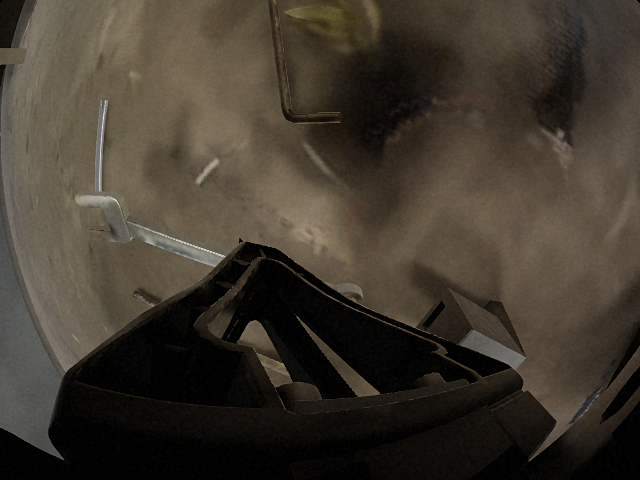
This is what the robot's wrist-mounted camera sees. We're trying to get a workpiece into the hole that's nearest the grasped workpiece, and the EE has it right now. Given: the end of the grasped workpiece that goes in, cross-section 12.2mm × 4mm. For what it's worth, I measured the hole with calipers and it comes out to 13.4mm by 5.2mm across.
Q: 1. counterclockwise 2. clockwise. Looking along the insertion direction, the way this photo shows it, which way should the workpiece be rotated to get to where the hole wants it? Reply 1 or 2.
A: 1

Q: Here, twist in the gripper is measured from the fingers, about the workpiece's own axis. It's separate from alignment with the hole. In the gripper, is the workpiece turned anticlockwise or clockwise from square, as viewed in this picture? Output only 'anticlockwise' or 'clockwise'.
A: clockwise

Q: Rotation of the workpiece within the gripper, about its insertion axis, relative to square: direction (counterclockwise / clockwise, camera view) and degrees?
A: clockwise, 16°

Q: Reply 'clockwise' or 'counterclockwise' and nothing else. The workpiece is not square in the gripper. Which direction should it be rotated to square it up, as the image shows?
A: counterclockwise

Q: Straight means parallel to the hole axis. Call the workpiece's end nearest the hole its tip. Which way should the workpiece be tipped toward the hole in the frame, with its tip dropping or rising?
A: dropping

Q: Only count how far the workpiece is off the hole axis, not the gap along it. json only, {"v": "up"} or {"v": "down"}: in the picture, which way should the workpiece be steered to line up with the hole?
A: {"v": "up"}

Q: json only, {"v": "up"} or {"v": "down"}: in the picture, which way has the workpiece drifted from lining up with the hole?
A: {"v": "down"}

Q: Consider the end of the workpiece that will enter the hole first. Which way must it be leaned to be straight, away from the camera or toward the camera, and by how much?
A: Toward the camera, 14°

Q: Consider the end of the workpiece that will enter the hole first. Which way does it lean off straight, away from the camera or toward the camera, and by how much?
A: Away from the camera, 14°
